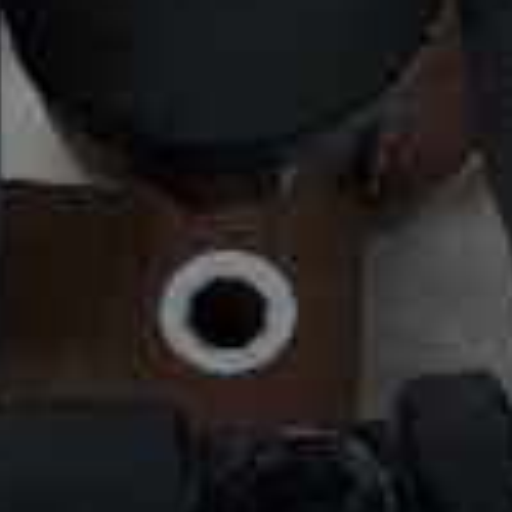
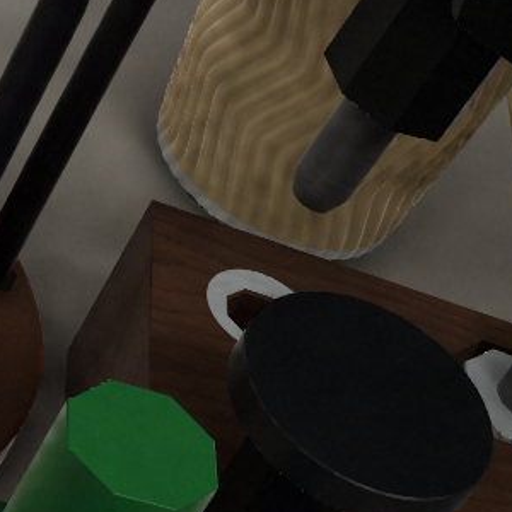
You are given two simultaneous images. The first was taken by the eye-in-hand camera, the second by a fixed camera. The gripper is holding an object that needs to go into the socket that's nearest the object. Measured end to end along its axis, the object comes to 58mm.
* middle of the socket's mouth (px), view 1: [228, 310]
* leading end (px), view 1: [212, 202]
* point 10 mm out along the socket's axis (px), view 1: [229, 284]
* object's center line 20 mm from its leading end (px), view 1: [215, 135]
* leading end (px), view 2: [311, 197]
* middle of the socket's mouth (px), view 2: [262, 312]
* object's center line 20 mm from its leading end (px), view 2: [376, 107]
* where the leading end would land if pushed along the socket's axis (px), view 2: [239, 315]
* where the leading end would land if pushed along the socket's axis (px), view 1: [212, 284]
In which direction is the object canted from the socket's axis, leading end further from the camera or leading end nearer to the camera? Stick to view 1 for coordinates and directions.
further
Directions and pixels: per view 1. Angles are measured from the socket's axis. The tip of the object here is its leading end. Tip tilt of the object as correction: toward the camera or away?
As correction, the tip should be tilted 4° toward the camera.
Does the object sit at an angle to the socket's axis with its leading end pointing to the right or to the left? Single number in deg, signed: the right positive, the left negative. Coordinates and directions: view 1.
-1
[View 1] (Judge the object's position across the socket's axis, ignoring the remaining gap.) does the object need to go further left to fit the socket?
no
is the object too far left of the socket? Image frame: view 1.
yes
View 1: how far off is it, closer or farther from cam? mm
farther, 4 mm
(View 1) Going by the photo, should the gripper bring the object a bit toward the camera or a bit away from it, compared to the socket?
A bit toward the camera, 4 mm.
